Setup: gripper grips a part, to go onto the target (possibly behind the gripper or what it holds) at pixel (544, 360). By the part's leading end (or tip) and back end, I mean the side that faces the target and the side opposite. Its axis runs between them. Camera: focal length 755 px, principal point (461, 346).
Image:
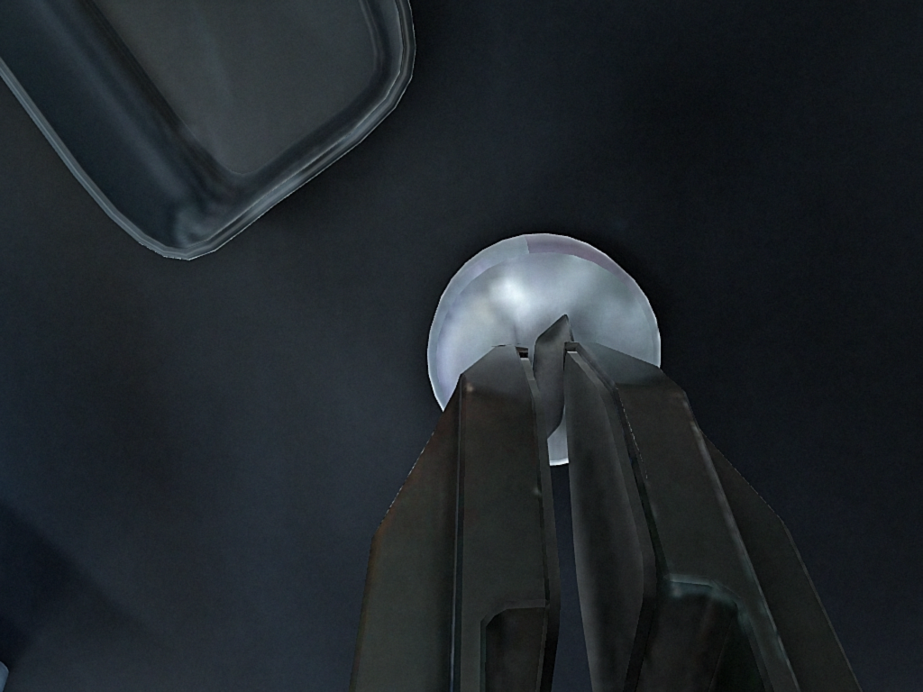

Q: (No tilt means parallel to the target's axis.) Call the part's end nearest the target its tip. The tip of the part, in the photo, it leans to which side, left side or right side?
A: left
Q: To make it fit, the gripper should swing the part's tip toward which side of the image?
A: Right
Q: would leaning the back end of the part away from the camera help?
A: yes
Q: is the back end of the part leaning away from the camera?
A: no
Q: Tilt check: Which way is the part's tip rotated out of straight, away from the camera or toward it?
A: The tip is rotated 17° away from the camera.
